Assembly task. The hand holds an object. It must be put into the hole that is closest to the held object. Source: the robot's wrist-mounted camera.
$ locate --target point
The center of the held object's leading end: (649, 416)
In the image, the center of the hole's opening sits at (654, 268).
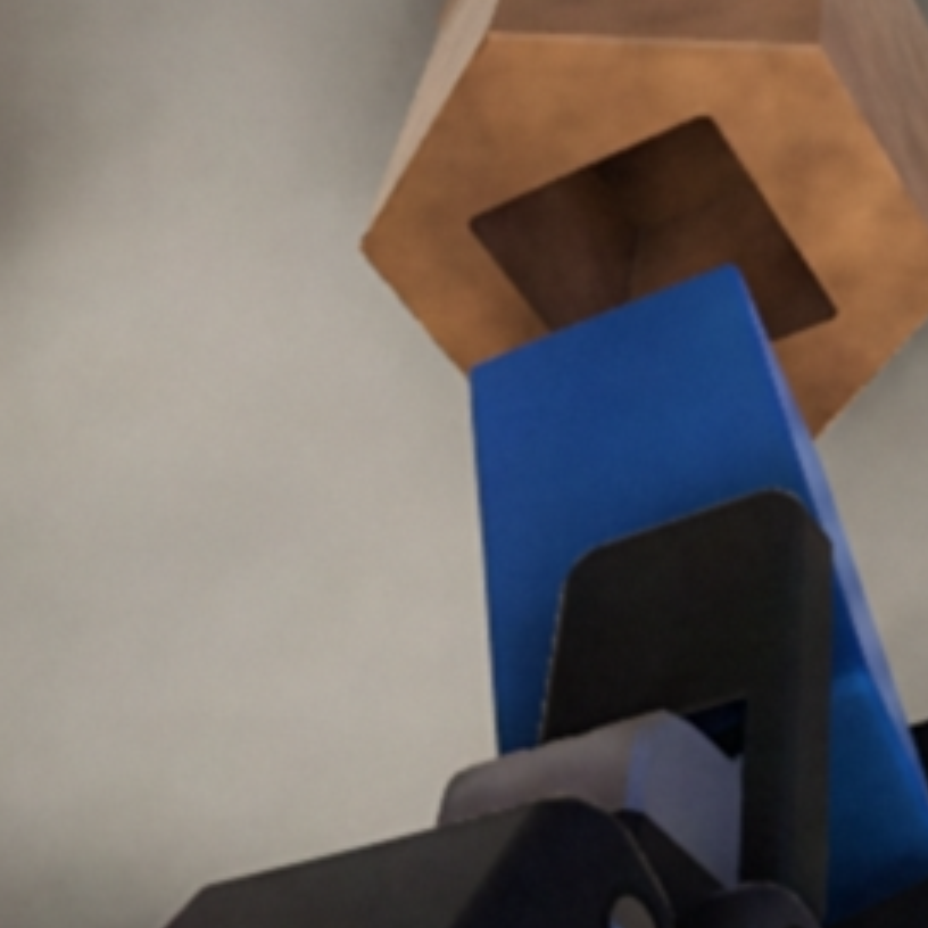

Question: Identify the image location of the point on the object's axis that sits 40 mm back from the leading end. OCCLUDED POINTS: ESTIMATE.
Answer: (702, 681)
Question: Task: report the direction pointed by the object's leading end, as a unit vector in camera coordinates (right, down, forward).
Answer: [-0.14, -0.49, 0.86]
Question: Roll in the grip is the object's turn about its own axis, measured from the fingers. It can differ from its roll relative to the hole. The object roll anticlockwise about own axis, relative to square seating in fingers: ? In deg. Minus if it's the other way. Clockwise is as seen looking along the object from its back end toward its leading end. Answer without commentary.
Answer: -10
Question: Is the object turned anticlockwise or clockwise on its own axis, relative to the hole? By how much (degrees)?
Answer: Clockwise, 10 degrees
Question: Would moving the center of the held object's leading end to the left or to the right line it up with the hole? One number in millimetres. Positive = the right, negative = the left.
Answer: -2
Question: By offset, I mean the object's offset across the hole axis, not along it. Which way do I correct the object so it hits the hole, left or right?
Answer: left
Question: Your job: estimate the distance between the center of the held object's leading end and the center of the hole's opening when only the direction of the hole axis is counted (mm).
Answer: 16 mm
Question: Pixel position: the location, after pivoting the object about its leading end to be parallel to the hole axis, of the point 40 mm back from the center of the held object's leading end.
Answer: (606, 718)
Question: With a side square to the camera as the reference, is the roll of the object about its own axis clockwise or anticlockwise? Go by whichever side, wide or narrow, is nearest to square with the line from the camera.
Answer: Anticlockwise
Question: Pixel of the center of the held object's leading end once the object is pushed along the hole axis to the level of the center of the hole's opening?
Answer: (662, 320)
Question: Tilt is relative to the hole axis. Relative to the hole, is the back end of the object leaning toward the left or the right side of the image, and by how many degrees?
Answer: Toward the right side, 11 degrees
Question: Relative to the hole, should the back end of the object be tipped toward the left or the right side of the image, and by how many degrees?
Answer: Toward the left side, 11 degrees
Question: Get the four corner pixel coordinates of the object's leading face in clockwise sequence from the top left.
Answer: (462, 363), (733, 257), (823, 464), (573, 558)
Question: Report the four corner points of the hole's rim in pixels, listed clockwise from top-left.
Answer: (461, 219), (708, 111), (843, 316), (607, 404)
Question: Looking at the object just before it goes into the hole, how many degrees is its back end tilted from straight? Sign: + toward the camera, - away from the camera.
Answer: +9°
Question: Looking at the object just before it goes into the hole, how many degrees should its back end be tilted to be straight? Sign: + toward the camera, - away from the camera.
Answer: -9°
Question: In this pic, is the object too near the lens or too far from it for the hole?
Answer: Too far
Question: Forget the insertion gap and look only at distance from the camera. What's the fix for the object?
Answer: Move it toward the camera.
